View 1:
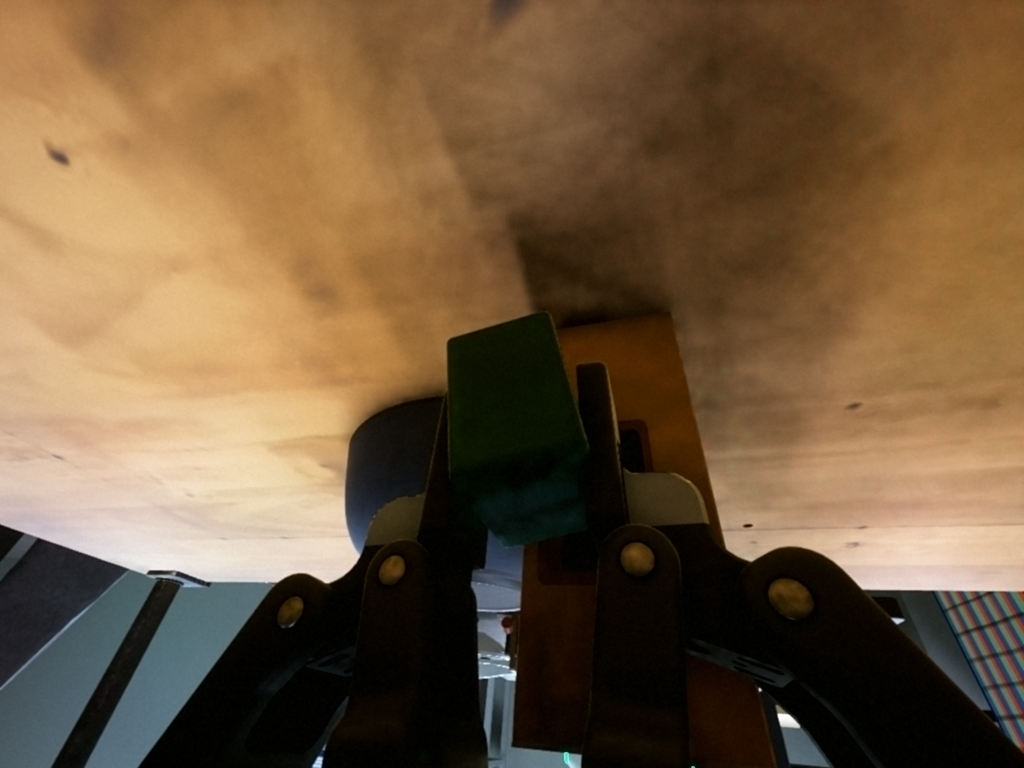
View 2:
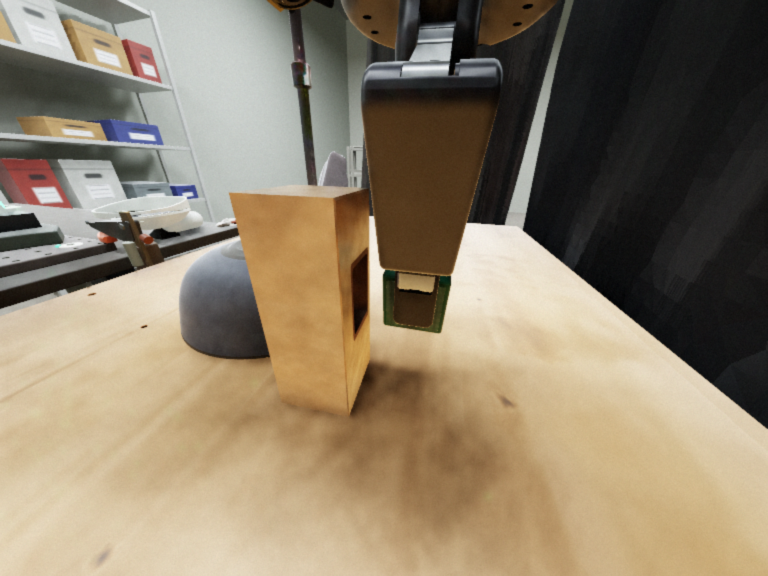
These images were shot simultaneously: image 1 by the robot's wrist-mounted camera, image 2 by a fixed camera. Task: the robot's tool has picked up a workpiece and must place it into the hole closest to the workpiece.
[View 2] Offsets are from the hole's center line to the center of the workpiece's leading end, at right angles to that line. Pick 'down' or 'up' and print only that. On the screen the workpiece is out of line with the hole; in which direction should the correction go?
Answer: down
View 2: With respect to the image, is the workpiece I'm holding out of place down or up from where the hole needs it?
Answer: up
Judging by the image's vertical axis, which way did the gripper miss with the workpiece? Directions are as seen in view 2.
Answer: Up
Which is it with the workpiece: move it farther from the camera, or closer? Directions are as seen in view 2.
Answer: Move it closer to the camera, 12 mm.
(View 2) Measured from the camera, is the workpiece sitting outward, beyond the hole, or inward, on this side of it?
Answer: Outward
